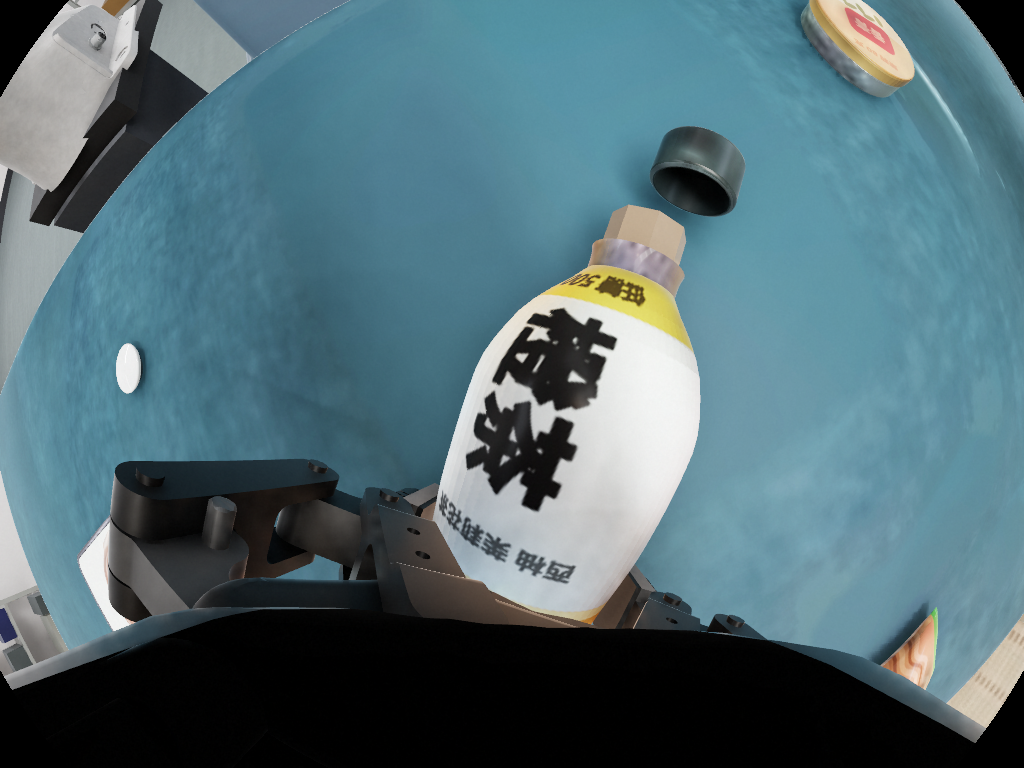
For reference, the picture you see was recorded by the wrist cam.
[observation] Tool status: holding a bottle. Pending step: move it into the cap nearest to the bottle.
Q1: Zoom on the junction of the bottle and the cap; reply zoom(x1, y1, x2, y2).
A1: zoom(350, 10, 850, 510)
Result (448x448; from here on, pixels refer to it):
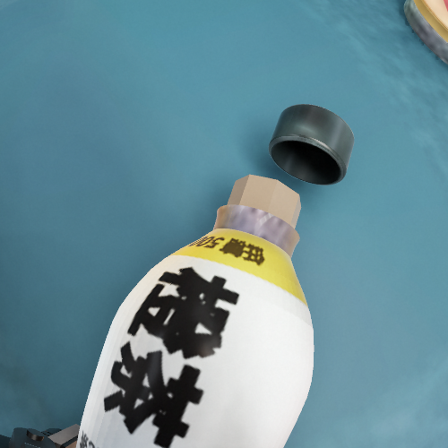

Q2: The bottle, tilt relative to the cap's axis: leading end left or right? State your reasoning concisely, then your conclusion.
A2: Leading end at [268, 193]
50 mm back along its center line: [221, 329]
If it were straight, that would be at [214, 326]
The difference has a component of 7.6 px right
At about 3.07 px/mm, that's 7.6 / 3.07 = 2.5 mm
Its tail end leans asin(2.5 / 50) = 3° that way, so its leading end points left
So: Left

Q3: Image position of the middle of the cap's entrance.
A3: [305, 163]

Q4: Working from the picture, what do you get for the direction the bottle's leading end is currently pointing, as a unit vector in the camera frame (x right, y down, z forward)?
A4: [0.36, -0.93, -0.05]

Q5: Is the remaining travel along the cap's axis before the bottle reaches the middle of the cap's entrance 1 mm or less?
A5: No

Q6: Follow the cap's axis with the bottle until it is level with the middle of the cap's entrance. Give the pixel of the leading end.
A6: [283, 154]
